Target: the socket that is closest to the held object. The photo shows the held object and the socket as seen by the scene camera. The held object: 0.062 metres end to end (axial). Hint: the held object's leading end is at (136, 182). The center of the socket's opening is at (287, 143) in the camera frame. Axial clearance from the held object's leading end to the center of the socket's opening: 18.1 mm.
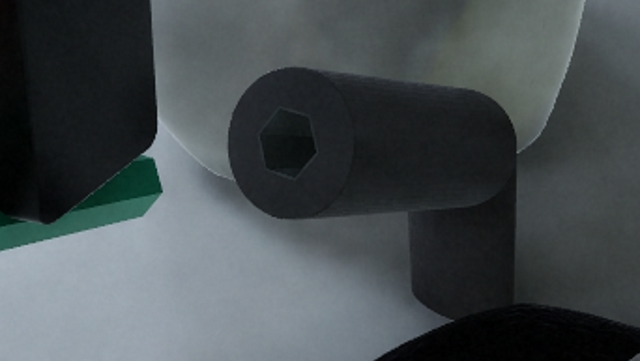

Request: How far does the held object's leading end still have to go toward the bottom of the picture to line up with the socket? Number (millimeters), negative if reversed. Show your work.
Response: Leading end at (136, 182), socket at (287, 143)
Gap along the axis ≈ 18.1 mm
Pushed straight in, it lands at (229, 180)
Its miss has a component of 37.1 px toward the bottom of the picture
Scale that way ≈ 7.61 px/mm
Offset = 37.1 / 7.61 = 4.9 mm
Answer: -4.9
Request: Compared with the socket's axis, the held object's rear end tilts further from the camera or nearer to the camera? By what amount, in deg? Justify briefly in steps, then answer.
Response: Leading end at (136, 182)
10 mm back along its center line: (86, 191)
If it were straight, that would be at (75, 183)
The difference has a component of 10.3 px nearer to the camera
At about 6.06 px/mm, that's 10.3 / 6.06 = 1.7 mm
Its rear end leans asin(1.7 / 10) = 10° that way, so its leading end points further from the camera
Answer: nearer, 10 deg
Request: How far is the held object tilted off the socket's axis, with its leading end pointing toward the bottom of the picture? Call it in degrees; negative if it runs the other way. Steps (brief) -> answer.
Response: Leading end at (136, 182)
10 mm back along its center line: (86, 191)
If it were straight, that would be at (75, 183)
The difference has a component of 7.7 px toward the bottom of the picture
At about 8.9 px/mm, that's 7.7 / 8.9 = 0.9 mm
Its rear end leans asin(0.9 / 10) = 5° that way, so its leading end points toward the top of the picture
Answer: -5
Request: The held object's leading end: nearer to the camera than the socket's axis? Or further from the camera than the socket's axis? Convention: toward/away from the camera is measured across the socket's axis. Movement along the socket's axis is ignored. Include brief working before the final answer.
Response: Leading end at (136, 182), socket at (287, 143)
Gap along the axis ≈ 18.1 mm
Pushed straight in, it lands at (229, 180)
Its miss has a component of 58.2 px further from the camera
Scale that way ≈ 6.16 px/mm
Offset = 58.2 / 6.16 = 9.4 mm
Answer: further
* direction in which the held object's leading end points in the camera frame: [0.55, -0.06, 0.83]
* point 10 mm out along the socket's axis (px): (239, 141)
